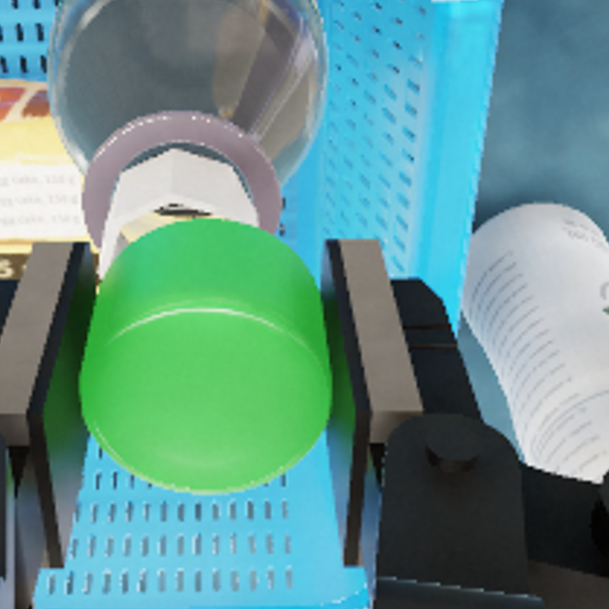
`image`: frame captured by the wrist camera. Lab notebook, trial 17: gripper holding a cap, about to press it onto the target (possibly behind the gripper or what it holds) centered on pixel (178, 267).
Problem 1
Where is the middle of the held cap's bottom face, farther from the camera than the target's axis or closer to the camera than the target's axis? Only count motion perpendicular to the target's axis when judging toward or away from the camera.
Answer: closer

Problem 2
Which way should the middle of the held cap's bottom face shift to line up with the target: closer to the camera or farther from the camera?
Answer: farther

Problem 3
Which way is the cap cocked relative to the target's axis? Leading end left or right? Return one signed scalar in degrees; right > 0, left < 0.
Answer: 1.2

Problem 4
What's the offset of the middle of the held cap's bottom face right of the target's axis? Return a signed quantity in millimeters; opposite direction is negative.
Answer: 5

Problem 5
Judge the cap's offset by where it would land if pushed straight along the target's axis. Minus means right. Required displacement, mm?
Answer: 5 mm
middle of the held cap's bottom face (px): (209, 318)
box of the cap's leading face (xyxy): [95, 218, 322, 407]
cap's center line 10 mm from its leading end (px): (207, 362)
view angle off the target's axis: 30.8 degrees
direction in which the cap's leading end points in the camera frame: [0.01, -0.57, 0.82]
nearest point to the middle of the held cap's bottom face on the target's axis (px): (174, 349)
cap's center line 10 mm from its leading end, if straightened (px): (209, 362)
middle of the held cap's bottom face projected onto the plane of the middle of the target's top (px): (209, 238)
